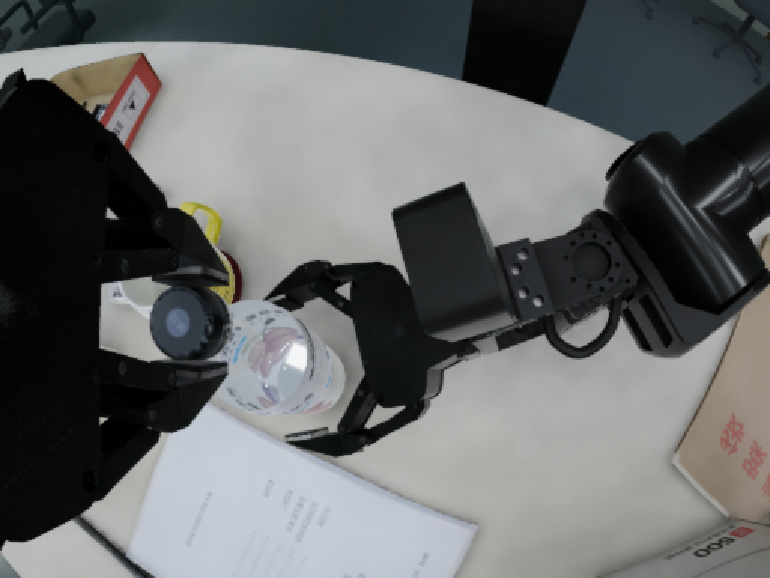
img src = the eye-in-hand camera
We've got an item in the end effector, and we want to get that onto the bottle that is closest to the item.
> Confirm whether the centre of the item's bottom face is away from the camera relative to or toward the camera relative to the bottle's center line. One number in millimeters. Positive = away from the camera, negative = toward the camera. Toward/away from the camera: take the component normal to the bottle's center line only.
6.5
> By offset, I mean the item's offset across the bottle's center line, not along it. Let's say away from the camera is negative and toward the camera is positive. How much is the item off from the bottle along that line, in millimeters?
-6.5 mm
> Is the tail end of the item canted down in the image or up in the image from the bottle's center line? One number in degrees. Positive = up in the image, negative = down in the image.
-10.3
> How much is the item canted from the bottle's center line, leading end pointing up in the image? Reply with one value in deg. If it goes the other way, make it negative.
10.3
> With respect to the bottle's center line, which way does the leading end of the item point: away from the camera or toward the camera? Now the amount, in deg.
Away, 4.9°
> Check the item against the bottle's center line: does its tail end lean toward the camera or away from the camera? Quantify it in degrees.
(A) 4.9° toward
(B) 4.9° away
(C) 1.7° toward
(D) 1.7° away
A
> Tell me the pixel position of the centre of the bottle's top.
(224, 342)
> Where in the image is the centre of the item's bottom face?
(200, 323)
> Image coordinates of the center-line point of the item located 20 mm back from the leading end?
(178, 322)
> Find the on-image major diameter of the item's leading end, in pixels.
72 px
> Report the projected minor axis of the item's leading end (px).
61 px
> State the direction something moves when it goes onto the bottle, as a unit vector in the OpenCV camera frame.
[0.04, 0.30, 0.95]
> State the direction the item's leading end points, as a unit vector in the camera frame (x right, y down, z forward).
[0.02, 0.11, 0.99]
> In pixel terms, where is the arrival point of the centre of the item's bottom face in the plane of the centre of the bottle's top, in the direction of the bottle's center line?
(216, 330)
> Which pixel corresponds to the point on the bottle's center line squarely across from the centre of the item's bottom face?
(209, 336)
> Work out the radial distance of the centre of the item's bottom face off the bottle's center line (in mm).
7.4 mm
